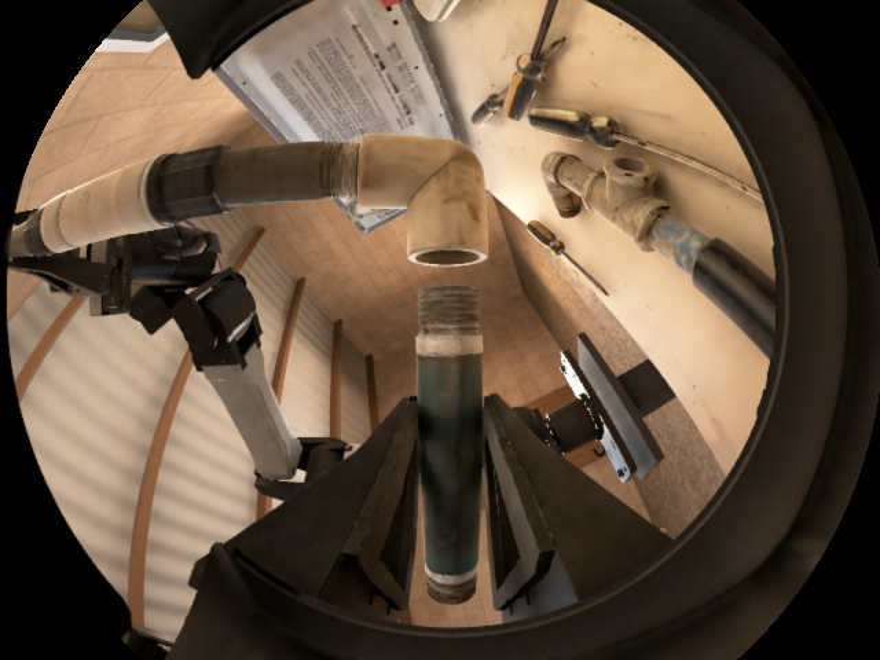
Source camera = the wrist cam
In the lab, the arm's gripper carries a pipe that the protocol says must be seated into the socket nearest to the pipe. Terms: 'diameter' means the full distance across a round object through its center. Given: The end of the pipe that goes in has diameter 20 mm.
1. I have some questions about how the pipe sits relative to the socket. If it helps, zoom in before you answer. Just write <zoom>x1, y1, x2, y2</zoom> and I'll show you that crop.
<zoom>290, 210, 610, 530</zoom>
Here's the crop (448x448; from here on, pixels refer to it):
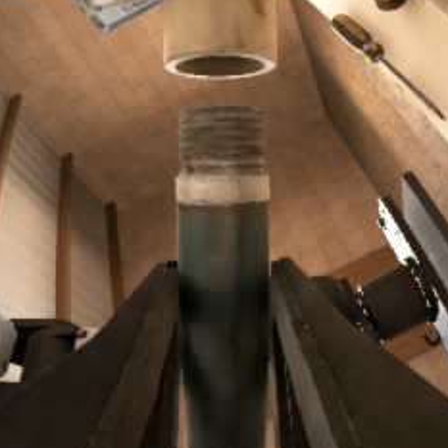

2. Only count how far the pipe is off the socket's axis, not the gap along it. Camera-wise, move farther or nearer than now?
Farther

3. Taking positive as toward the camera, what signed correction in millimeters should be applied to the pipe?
-3.6 mm
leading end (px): (221, 112)
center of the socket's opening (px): (220, 67)
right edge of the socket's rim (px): (264, 67)
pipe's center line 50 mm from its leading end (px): (224, 325)
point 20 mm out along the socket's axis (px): (221, 150)
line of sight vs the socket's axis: 76.9°
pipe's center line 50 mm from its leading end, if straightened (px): (223, 324)
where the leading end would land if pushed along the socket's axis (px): (220, 63)
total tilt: 1.0°
